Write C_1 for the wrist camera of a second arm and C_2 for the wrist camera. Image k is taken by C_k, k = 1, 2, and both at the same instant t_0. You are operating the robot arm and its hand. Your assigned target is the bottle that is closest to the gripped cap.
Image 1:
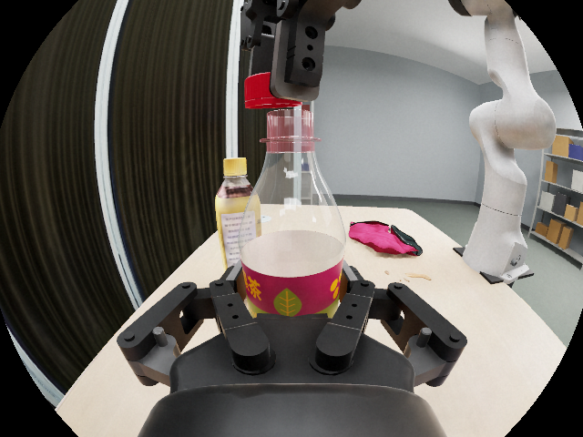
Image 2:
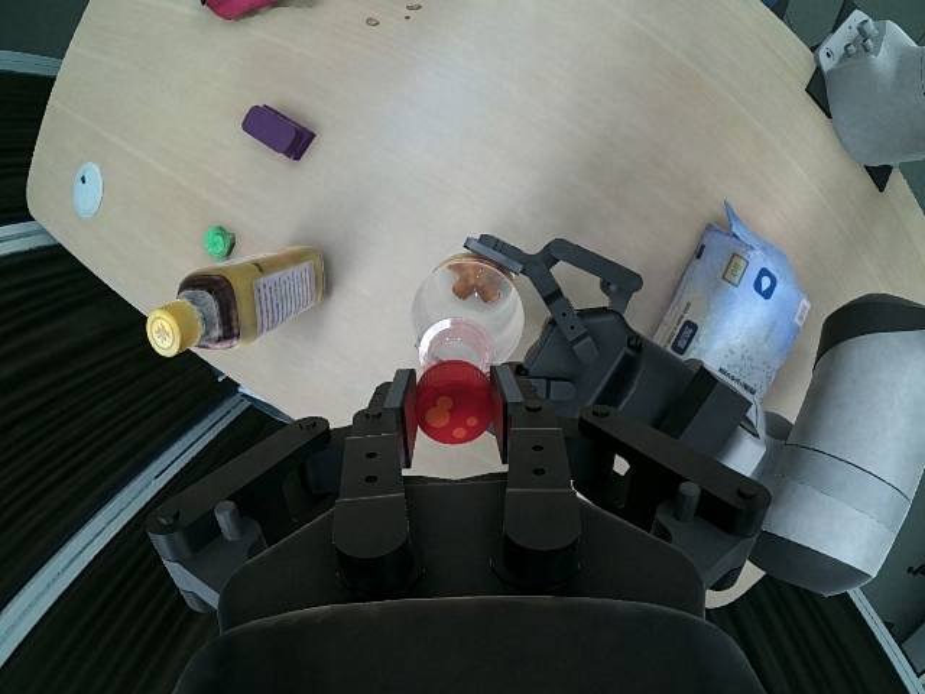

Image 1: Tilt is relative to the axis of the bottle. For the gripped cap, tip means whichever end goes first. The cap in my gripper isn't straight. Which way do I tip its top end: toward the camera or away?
Away from the camera.
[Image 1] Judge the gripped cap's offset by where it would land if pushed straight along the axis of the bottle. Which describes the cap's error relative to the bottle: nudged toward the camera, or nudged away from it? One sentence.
It's nudged toward the camera.
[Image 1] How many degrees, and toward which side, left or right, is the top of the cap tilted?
2 degrees, left
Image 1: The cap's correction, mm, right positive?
8.6 mm
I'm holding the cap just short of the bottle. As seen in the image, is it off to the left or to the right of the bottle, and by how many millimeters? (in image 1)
To the left, 8.6 mm
